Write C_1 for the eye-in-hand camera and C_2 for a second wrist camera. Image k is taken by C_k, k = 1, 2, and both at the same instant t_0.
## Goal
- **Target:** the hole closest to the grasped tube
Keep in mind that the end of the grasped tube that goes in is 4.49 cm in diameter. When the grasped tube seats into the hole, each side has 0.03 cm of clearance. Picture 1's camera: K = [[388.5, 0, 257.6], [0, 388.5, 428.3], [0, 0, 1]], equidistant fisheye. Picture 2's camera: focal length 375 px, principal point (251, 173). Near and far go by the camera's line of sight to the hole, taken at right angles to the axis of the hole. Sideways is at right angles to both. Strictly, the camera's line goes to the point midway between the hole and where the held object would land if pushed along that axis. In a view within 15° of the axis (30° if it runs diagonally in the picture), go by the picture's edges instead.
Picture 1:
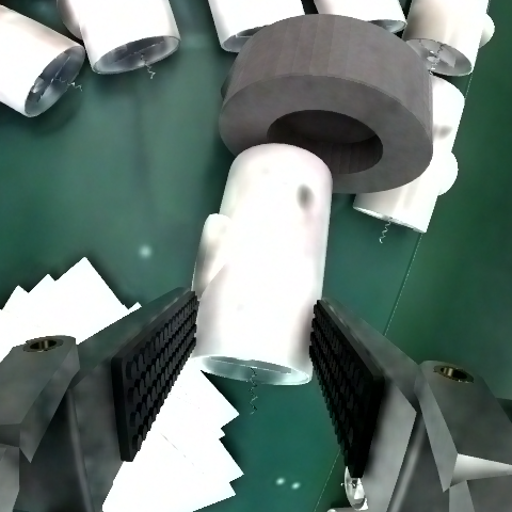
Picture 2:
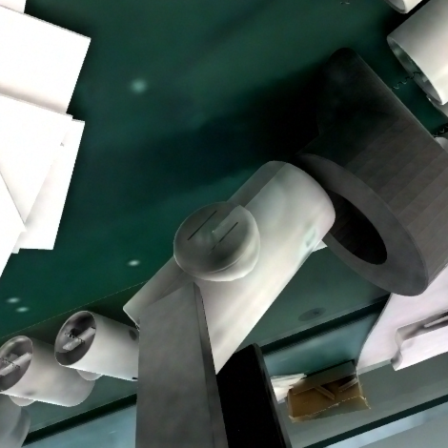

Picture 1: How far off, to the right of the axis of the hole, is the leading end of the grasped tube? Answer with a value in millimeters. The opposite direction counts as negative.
-15.3
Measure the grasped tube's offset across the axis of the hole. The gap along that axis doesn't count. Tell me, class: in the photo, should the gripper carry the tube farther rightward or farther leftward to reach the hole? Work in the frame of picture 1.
It should carry it farther rightward.
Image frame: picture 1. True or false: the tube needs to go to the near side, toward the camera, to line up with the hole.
True
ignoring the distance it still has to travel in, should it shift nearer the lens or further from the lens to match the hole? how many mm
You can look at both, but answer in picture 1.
nearer the lens, 22.9 mm
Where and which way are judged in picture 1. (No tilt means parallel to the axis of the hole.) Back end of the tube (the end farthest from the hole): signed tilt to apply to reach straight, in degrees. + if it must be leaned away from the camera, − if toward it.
10.3°
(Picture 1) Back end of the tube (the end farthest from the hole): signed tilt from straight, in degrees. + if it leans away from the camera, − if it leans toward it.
-10.3°
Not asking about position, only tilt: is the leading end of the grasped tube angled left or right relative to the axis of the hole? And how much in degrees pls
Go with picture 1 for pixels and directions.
Left, 1.2°
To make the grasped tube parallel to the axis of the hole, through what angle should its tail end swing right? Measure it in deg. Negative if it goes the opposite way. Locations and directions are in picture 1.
-1.2
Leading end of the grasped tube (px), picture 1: (281, 174)
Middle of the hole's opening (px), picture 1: (324, 145)
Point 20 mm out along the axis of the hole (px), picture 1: (318, 185)
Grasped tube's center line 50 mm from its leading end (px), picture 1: (266, 269)
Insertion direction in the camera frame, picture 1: [0.17, -0.98, -0.13]
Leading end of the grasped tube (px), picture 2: (298, 192)
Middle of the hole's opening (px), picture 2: (346, 226)
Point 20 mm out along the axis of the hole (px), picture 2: (316, 254)
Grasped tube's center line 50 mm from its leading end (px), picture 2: (232, 268)
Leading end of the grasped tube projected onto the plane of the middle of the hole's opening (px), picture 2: (305, 187)
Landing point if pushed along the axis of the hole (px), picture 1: (283, 166)
